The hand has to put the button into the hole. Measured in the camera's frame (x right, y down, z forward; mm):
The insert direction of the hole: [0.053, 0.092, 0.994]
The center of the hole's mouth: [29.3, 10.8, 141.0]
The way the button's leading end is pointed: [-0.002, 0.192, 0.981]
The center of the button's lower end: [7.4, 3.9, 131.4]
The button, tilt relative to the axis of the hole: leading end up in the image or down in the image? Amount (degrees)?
Down, 6°
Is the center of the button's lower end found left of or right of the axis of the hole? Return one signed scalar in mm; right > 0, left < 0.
-21.4
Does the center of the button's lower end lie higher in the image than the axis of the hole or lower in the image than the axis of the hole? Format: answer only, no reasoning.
Higher
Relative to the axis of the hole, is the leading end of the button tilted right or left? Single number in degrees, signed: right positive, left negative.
-3
